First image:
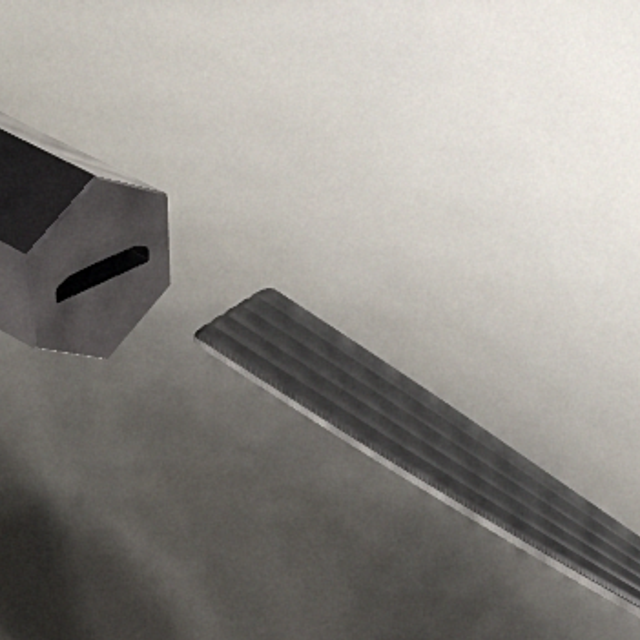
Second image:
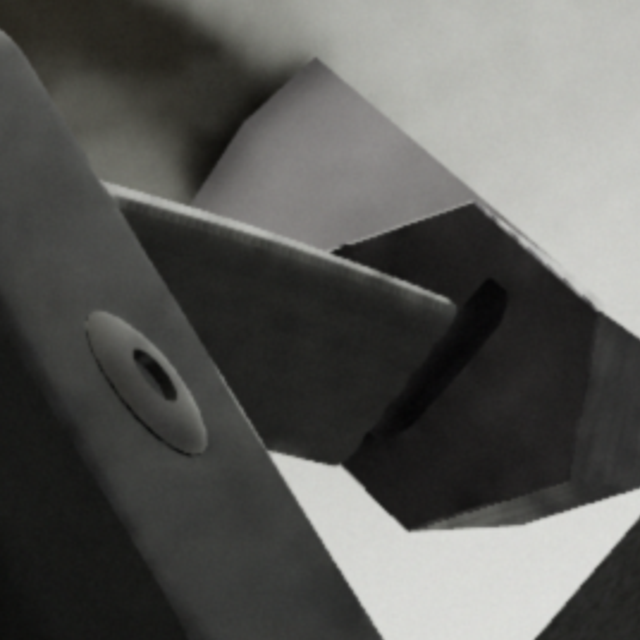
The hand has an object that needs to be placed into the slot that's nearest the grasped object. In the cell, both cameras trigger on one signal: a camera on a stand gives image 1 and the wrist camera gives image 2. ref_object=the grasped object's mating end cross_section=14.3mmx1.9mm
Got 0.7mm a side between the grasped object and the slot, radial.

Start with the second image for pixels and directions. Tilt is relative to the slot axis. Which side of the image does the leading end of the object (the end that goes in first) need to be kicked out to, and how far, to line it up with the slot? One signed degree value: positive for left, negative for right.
11°

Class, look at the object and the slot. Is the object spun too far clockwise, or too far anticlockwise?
anticlockwise

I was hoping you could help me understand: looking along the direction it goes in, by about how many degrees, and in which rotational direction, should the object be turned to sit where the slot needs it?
3° clockwise

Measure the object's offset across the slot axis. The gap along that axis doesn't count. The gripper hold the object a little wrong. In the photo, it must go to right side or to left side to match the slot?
Left side

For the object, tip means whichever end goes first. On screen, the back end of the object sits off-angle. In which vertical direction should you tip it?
Down

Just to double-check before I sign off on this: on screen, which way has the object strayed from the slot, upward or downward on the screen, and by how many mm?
Downward, 2.8 mm
